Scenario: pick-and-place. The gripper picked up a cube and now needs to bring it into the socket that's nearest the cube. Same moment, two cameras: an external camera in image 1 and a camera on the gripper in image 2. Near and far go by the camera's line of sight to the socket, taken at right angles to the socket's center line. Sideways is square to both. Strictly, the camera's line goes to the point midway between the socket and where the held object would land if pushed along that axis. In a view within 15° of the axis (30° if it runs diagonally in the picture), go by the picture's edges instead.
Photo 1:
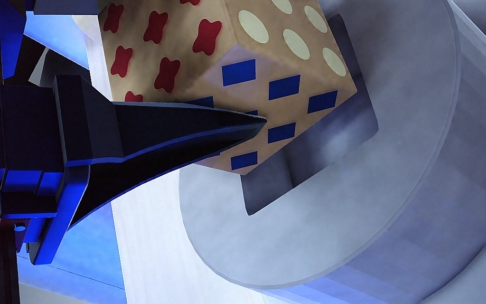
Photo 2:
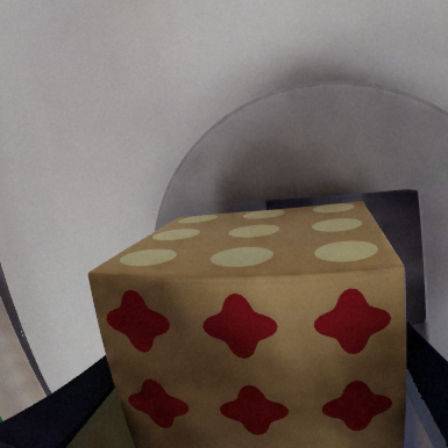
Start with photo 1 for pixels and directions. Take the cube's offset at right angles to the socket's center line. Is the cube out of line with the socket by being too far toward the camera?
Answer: No
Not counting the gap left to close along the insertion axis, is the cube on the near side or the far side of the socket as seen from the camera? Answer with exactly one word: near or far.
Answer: far
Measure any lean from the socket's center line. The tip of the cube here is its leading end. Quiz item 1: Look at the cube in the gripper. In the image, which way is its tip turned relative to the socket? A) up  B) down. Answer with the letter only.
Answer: A
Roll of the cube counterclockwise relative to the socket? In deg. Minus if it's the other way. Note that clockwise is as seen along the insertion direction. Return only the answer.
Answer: -1
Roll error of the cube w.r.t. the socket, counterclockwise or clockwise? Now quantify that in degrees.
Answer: 1° clockwise
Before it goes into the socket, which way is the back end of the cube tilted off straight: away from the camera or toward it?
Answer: The back end is tilted 9° toward the camera.
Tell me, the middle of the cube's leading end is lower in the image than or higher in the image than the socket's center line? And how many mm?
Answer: 7.9 mm higher
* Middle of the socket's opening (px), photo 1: (294, 112)
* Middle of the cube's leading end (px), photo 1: (276, 75)
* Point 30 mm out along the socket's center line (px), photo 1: (236, 75)
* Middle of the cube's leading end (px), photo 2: (278, 295)
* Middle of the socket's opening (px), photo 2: (330, 289)
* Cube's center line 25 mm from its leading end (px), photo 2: (270, 333)
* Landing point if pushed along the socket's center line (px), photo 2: (284, 289)
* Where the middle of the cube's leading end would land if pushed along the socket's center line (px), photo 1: (287, 83)
